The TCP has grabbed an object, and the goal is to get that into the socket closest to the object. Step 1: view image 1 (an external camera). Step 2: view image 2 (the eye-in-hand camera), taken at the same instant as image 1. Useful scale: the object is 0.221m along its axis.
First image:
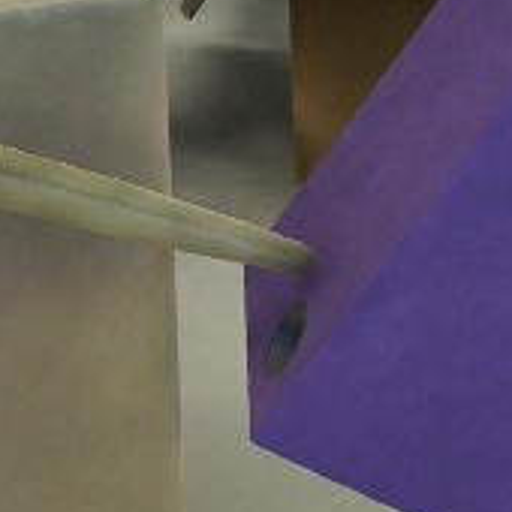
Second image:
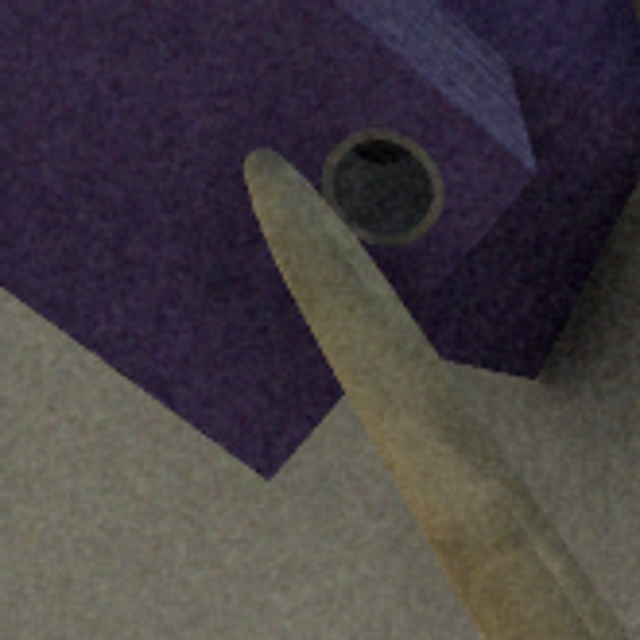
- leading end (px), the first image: (308, 261)
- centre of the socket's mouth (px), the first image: (286, 340)
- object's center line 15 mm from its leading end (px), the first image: (124, 210)
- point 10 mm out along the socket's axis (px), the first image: (173, 285)
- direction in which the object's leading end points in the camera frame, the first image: [0.88, 0.27, 0.38]
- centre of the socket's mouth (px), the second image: (383, 188)
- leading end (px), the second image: (263, 166)
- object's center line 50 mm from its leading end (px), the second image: (466, 497)
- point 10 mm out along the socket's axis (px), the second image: (384, 227)
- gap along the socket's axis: 1.2 mm
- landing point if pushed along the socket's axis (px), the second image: (264, 162)
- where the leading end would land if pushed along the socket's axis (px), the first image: (321, 267)
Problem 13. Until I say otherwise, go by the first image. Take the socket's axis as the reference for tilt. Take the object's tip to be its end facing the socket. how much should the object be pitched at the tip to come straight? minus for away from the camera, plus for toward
-2°
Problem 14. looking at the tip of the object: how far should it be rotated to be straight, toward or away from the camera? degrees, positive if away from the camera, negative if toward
+2°
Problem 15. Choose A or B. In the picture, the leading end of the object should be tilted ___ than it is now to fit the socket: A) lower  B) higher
A
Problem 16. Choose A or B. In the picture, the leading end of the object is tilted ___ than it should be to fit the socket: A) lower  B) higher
B
